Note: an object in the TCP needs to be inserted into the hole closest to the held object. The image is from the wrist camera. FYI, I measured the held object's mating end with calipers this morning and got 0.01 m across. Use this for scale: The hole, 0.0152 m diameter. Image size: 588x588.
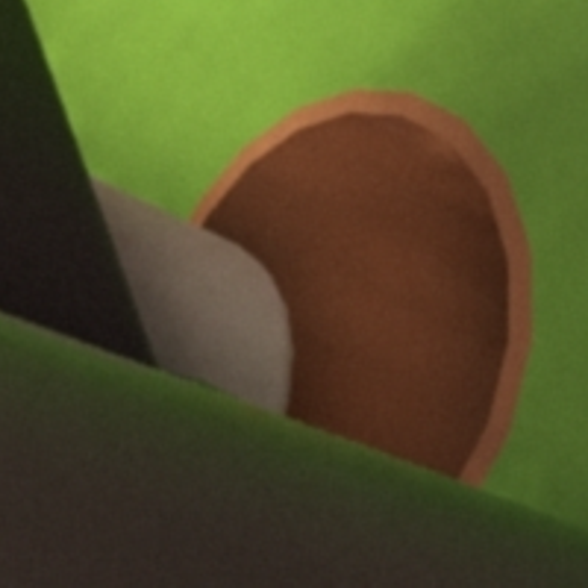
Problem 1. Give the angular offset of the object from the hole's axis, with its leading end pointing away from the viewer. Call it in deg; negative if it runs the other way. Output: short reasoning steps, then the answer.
If it were straight, the object would be seen about 52° from end-on
It's seen about 57° from end-on
Its rear end leans 57 - 52 = 5° away from the viewer, so its leading end points toward the viewer
Answer: -5

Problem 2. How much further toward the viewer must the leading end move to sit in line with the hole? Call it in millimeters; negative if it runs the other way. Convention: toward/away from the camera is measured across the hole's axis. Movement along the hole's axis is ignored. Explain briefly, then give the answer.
Leading end at (194,402), hole at (313,340)
Gap along the axis ≈ 2.9 mm
Pushed straight in, it lands at (266,433)
Its miss has a component of 13.5 px away from the viewer
Scale that way ≈ 22.05 px/mm
Offset = 13.5 / 22.05 = 0.6 mm
Answer: +0.6

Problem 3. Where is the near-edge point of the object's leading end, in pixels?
(287,448)

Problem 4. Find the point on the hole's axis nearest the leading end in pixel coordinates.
(242,309)
